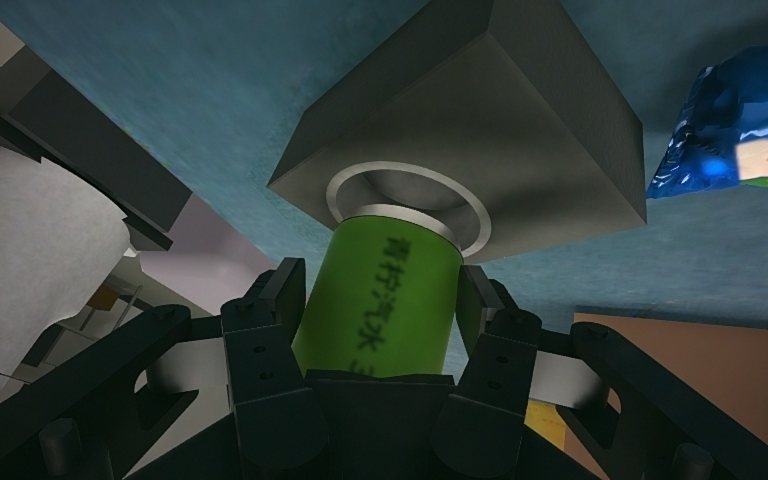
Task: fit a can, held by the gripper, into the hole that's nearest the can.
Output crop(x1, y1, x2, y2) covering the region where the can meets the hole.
crop(180, 90, 560, 470)
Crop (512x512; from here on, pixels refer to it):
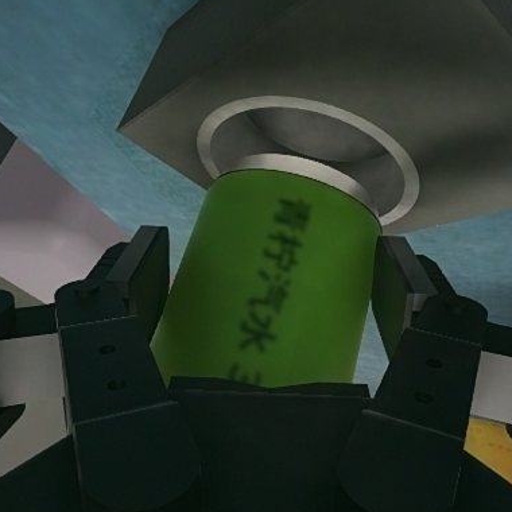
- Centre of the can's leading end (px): (299, 197)
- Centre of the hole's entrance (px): (304, 173)
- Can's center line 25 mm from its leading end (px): (278, 271)
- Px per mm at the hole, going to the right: 3.4
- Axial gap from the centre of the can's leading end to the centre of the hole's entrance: 2.4 mm
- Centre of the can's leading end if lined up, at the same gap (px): (302, 180)
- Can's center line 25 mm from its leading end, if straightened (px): (279, 269)
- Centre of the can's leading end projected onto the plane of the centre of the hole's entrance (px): (301, 191)
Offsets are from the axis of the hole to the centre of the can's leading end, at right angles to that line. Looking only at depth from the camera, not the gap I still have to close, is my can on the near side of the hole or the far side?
It's on the far side.
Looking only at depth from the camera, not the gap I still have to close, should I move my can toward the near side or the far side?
Toward the near side.
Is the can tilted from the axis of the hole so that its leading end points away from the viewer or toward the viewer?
Toward
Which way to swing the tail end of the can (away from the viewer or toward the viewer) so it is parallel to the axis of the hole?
Toward
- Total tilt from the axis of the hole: 4°
